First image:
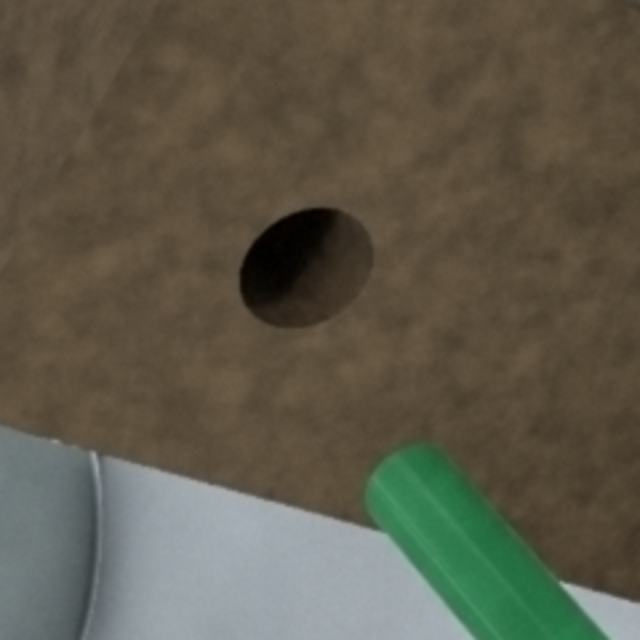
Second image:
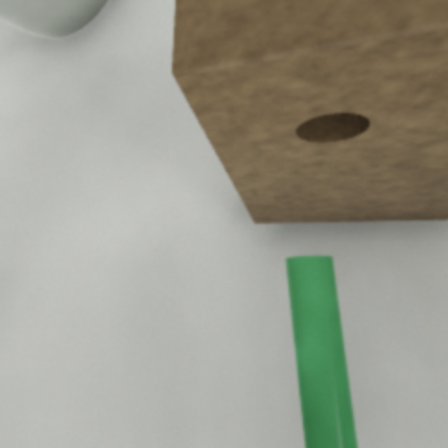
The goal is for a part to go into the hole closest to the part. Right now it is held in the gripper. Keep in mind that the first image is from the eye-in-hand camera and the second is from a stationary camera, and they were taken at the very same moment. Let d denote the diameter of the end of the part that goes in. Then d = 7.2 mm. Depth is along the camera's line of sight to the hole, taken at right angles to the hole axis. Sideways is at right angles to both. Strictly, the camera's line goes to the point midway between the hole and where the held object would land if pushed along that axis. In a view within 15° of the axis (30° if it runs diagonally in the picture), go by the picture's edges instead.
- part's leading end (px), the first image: (408, 484)
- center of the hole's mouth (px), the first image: (307, 269)
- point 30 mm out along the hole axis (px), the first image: (460, 490)
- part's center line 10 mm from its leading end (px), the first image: (473, 560)
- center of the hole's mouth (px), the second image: (331, 128)
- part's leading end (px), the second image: (308, 258)
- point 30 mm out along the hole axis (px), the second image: (344, 307)
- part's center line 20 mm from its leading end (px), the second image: (324, 387)
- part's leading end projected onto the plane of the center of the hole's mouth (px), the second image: (302, 137)
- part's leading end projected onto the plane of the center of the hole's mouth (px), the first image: (300, 323)

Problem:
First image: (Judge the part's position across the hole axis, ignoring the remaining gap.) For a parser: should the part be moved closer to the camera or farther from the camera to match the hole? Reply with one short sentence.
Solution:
It should be moved closer to the camera.

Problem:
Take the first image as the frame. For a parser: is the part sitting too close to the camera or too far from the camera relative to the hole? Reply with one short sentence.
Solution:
It is too far from the camera.

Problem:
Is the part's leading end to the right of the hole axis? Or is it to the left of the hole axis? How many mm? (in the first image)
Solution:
left, 2.9 mm

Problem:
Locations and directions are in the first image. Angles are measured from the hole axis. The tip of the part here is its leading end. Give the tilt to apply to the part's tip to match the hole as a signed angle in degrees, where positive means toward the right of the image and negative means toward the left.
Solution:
+5.0°

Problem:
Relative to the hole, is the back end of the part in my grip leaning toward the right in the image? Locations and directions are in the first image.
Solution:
Yes

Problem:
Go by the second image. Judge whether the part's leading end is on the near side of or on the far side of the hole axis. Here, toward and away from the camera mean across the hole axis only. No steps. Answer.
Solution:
far side

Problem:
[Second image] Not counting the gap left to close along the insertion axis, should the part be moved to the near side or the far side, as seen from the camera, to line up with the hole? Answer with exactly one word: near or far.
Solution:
near
